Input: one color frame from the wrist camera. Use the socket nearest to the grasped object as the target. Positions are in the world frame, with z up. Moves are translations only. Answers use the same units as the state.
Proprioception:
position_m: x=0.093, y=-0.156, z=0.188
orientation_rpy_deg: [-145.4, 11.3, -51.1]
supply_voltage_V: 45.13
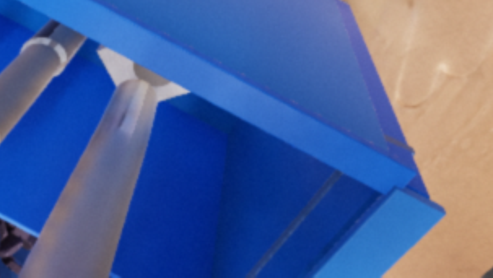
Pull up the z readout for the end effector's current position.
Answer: 0.188
